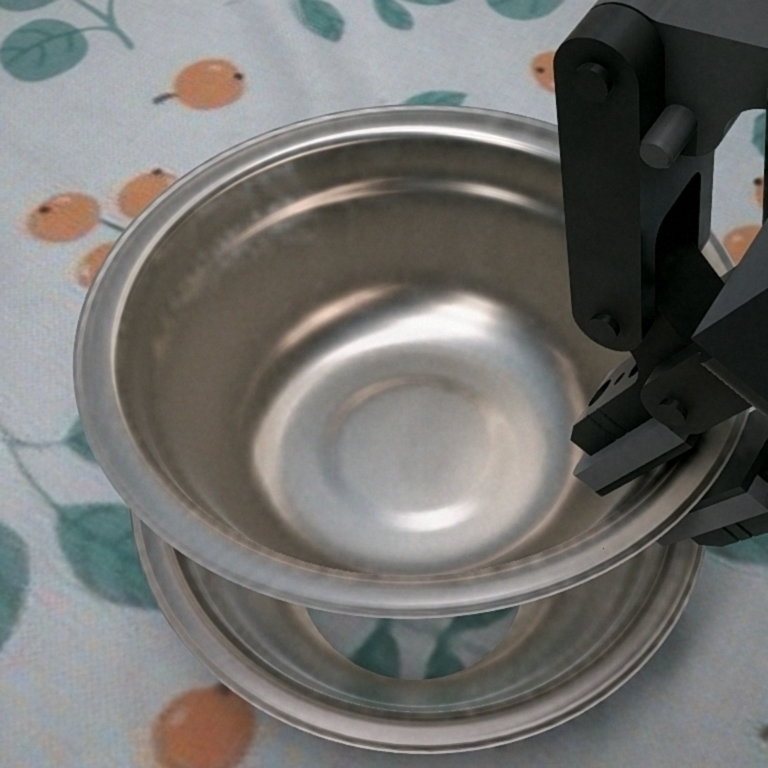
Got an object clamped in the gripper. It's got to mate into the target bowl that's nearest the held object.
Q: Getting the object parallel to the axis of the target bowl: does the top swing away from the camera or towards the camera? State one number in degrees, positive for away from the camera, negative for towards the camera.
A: -5
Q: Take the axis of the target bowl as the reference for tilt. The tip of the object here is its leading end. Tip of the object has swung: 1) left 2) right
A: 2
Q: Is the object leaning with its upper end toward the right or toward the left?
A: Its upper end is leaning toward the left.
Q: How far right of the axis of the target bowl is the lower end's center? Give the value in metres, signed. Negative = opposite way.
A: -0.0009
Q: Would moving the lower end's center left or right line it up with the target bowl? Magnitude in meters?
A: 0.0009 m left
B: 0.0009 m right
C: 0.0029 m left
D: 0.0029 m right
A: B
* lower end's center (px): (416, 449)
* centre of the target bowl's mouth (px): (419, 467)
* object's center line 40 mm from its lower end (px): (412, 331)
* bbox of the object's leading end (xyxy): [259, 331, 575, 587]
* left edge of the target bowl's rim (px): (163, 453)
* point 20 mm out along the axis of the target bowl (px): (422, 420)
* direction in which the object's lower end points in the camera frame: [0.04, 0.63, 0.78]
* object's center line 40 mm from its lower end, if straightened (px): (421, 345)
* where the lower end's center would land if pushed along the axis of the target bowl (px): (415, 467)
